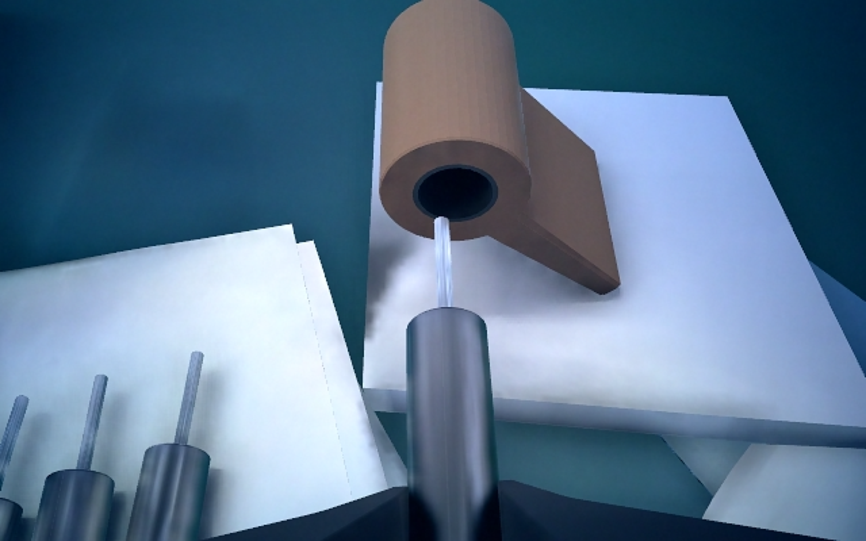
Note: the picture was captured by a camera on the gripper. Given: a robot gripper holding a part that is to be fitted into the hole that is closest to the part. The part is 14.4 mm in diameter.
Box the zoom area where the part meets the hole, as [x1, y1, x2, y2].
[210, 20, 590, 400]
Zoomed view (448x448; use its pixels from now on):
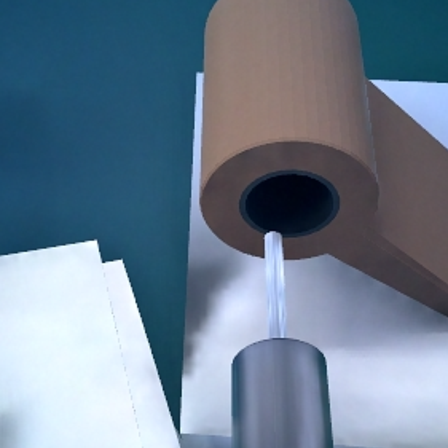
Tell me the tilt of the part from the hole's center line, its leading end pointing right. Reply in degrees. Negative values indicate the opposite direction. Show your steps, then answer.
Leading end at (273, 235)
30 mm back along its center line: (279, 383)
If it were straight, that would be at (277, 387)
The difference has a component of 2.2 px right
At about 6.61 px/mm, that's 2.2 / 6.61 = 0.3 mm
Its rear end leans asin(0.3 / 30) = 1° that way, so its leading end points left
=> -1
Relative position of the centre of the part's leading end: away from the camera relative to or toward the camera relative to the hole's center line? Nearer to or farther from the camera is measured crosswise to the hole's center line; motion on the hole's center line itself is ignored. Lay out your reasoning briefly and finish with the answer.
Leading end at (273, 235), hole at (289, 205)
Gap along the axis ≈ 11.2 mm
Pushed straight in, it lands at (271, 187)
Its miss has a component of 18.2 px toward the camera
Scale that way ≈ 3.77 px/mm
Offset = 18.2 / 3.77 = 4.8 mm
=> toward
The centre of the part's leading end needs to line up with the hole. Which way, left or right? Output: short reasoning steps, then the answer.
Leading end at (273, 235), hole at (289, 205)
Gap along the axis ≈ 11.2 mm
Pushed straight in, it lands at (271, 187)
Its miss has a component of 17.2 px left
Scale that way ≈ 5.54 px/mm
Offset = 17.2 / 5.54 = 3.1 mm
=> right
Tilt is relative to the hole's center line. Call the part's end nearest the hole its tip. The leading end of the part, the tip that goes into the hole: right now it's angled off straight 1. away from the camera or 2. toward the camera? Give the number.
1
